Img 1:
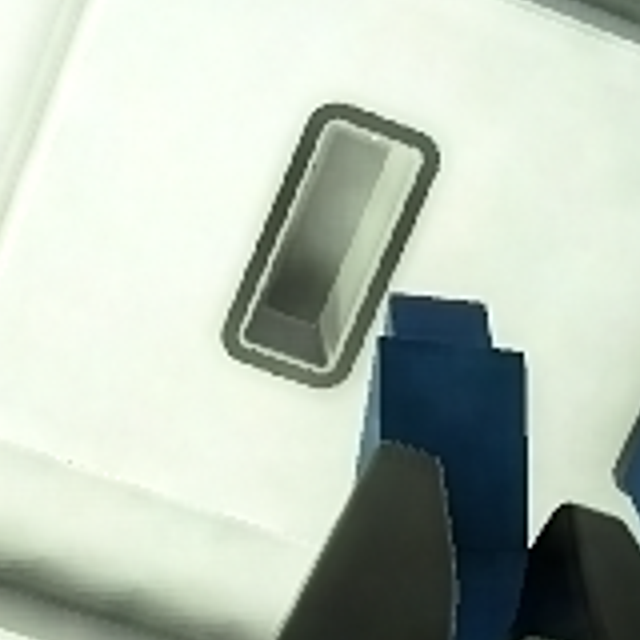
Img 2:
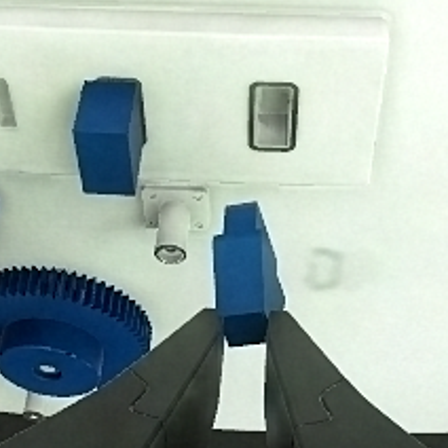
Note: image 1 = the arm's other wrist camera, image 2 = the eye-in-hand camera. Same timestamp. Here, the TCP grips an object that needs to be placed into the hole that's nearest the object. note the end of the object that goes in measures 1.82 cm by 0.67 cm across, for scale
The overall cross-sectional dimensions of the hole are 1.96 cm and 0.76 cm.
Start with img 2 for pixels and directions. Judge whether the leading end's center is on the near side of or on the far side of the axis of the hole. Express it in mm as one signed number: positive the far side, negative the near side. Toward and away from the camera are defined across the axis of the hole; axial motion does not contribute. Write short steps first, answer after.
Img 2: leading end at (251, 234), hole at (272, 118)
Img 1: leading end at (418, 412), hole at (329, 248)
Let g be the gap along the axis, d the offset away from img 2's camera, and s the offset to the right in img 2
s ≈ -3.6 mm
In img 2 it looks 24.4 mm out along the axis: 0.72 g + 0.69 d + 0.01 s = 24.4
In img 1 it looks 12.7 mm out along the axis: 0.32 g - 0.76 d - 0.57 s = 12.7
Solving: g = 33.7 mm, d = 0.2 mm
=> 0.2
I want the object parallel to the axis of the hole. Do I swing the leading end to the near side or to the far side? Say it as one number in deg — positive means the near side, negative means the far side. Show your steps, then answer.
If it were straight, the object would be seen about 53° from end-on
It's seen about 45° from end-on
Its tail end leans 53 - 45 = 8° to the near side, so its leading end points to the far side
=> 8
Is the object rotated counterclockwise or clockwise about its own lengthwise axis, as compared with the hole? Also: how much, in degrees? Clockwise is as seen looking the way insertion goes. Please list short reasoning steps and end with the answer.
Across its leading end, its midline runs from (236, 236) to (267, 231)
Matched to the hole, that would run from (235, 233) to (268, 234)
So it's rolled about 15° counterclockwise
=> 15° counterclockwise
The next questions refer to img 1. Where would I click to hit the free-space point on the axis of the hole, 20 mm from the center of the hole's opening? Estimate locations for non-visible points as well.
(352, 332)
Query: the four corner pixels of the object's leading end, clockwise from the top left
(389, 292), (485, 302), (445, 527), (353, 518)
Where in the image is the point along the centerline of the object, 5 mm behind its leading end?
(422, 447)
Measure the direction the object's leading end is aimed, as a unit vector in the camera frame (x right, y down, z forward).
[-0.06, -0.50, 0.87]
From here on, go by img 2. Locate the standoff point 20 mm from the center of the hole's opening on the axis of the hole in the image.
(270, 184)
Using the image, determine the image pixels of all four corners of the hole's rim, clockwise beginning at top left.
(256, 87), (290, 88), (287, 146), (255, 145)
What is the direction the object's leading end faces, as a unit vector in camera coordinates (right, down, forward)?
[0.06, -0.51, 0.86]
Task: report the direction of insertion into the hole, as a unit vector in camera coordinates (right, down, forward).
[0.06, -0.62, 0.78]
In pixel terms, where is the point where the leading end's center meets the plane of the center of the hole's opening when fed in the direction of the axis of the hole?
(257, 118)
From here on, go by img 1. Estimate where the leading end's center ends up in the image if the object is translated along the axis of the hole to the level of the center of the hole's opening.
(371, 261)
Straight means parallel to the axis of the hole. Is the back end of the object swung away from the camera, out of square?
Yes
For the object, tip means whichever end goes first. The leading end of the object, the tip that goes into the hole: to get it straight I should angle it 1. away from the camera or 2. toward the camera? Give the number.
1
